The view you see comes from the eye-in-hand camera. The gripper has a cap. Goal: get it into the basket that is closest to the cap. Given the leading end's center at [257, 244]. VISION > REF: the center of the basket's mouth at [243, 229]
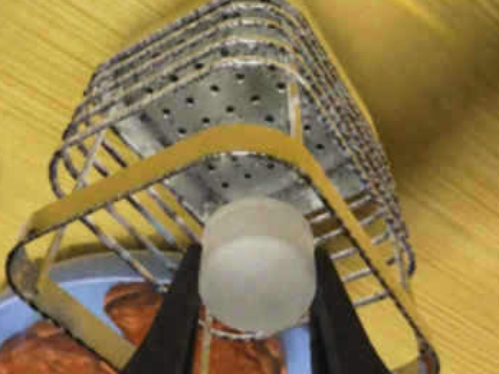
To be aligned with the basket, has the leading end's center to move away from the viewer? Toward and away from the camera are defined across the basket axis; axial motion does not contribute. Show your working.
Leading end at [257, 244], basket at [243, 229]
Gap along the axis ≈ 6.2 mm
Pushed straight in, it lands at [257, 227]
Its miss has a component of 3.1 px toward the viewer
Scale that way ≈ 2.38 px/mm
Offset = 3.1 / 2.38 = 1.3 mm
Answer: Yes
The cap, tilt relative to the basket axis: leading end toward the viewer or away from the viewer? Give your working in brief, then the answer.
Leading end at [257, 244]
10 mm back along its center line: [257, 267]
If it were straight, that would be at [257, 274]
The difference has a component of 5.4 px toward the viewer
At about 2.46 px/mm, that's 5.4 / 2.46 = 2.2 mm
Its back end leans asin(2.2 / 10) = 13° that way, so its leading end points away from the viewer
Answer: Away
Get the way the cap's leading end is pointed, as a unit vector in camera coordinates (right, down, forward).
[0.00, -0.35, 0.94]
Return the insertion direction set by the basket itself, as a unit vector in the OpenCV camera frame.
[0.01, -0.55, 0.84]
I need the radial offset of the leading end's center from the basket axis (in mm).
4.3
